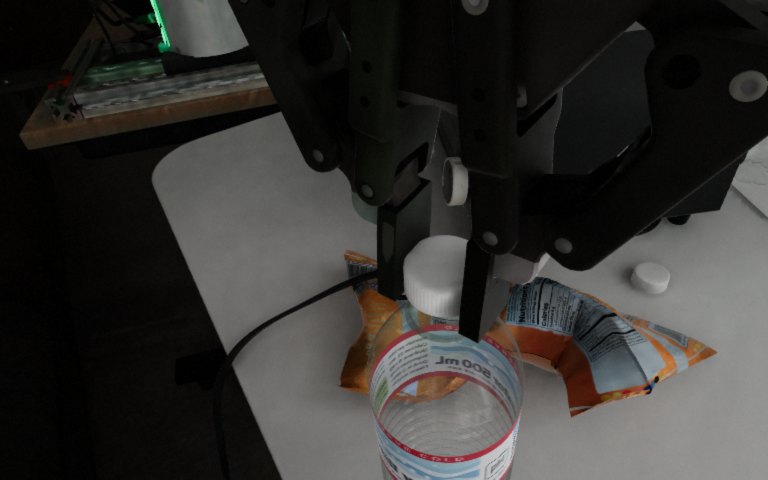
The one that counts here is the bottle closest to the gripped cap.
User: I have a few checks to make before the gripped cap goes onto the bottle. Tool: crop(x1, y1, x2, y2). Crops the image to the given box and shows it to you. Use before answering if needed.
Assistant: crop(370, 230, 530, 390)
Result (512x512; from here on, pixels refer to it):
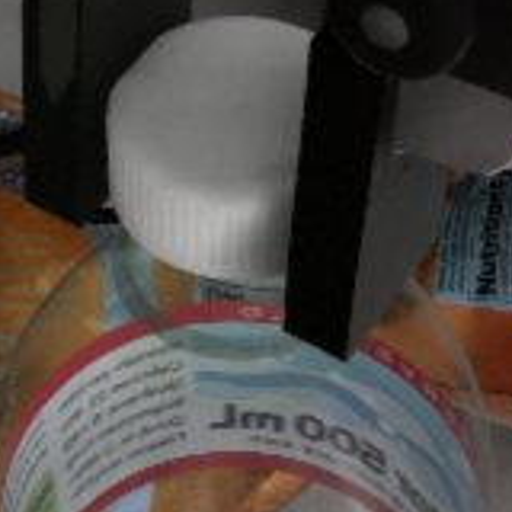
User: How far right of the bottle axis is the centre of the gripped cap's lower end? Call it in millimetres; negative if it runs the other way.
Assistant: 0.1
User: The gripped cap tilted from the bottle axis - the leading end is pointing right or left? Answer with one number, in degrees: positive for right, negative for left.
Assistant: -1
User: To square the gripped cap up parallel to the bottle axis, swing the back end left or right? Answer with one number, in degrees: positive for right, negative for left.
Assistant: -1
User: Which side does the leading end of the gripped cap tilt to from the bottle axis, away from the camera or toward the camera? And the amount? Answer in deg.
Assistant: Away, 4°
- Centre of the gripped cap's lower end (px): [237, 174]
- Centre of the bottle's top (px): [237, 251]
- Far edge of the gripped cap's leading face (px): [236, 80]
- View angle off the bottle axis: 42°
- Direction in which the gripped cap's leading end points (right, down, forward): [0.08, 0.71, 0.70]
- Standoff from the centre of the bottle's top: 12.5 mm
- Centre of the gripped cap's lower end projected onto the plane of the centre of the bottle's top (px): [238, 254]
